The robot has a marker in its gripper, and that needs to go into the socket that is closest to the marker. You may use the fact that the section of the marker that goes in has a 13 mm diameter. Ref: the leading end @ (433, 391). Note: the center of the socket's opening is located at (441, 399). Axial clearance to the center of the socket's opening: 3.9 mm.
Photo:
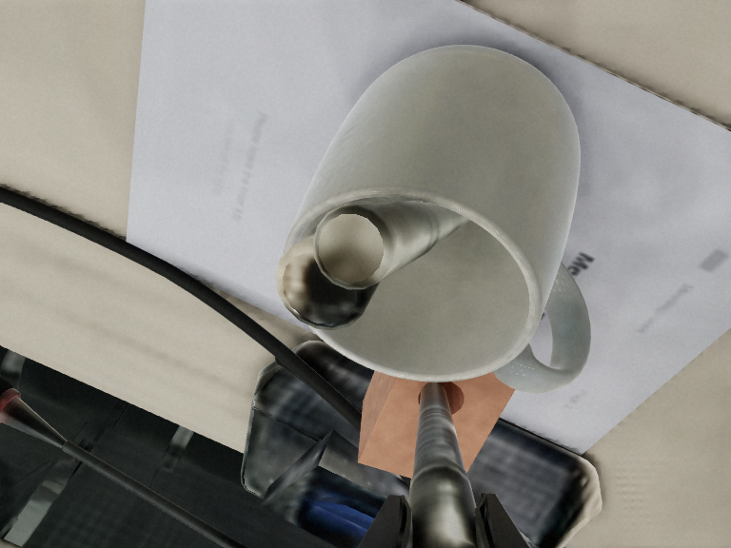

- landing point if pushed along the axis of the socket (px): (432, 385)
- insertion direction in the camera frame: [0.05, -0.48, 0.88]
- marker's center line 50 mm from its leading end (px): (437, 449)

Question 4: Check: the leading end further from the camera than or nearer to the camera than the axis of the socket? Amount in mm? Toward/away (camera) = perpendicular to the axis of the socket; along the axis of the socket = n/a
nearer, 7.2 mm

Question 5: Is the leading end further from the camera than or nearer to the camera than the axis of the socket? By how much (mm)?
nearer, 7.2 mm
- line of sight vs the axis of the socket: 39 deg
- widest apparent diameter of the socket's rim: 46 px
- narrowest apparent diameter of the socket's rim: 36 px
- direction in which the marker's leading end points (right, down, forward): [0.07, -0.21, 0.97]

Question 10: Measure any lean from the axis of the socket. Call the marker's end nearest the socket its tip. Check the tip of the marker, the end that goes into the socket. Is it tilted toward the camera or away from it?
Away from it

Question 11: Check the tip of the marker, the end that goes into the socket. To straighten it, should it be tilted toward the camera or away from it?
Toward the camera
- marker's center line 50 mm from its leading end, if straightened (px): (438, 485)
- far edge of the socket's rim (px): (442, 416)

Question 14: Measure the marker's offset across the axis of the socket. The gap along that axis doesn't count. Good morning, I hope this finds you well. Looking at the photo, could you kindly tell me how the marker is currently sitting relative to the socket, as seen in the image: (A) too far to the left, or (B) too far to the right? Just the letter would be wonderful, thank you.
A
